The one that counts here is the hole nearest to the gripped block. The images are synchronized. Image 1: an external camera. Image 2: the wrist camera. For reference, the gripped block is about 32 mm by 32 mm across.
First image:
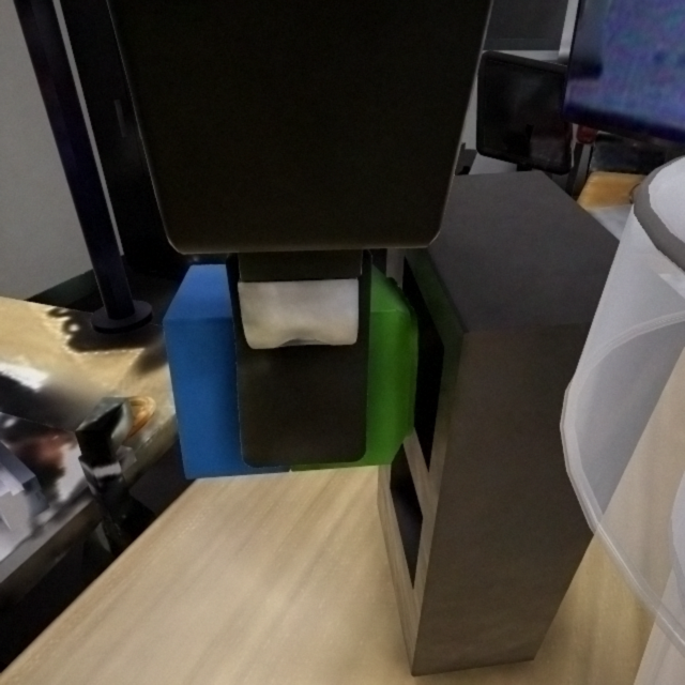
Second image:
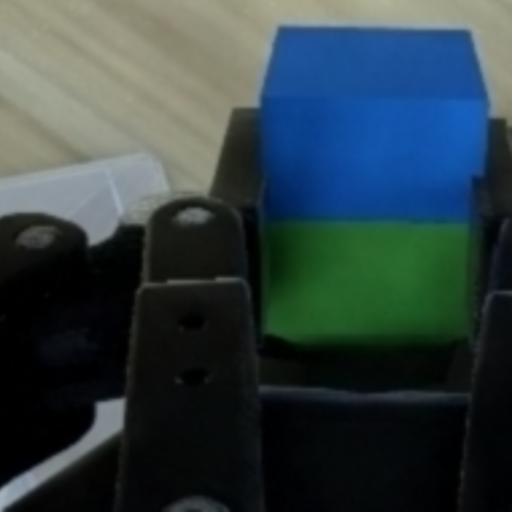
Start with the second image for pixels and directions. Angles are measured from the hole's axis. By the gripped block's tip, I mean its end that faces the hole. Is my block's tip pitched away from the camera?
Yes.
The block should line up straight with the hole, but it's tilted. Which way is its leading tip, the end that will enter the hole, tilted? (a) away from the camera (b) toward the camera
a
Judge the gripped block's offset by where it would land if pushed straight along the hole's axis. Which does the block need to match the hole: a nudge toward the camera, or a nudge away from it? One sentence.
It needs a nudge away from the camera.
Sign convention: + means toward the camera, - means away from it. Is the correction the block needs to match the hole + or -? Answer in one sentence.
The correction is -.
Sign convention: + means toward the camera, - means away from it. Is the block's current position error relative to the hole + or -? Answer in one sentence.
The error is +.
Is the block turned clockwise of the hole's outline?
No.
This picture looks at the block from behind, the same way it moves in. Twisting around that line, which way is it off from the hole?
Counterclockwise.
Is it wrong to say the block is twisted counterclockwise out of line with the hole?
No
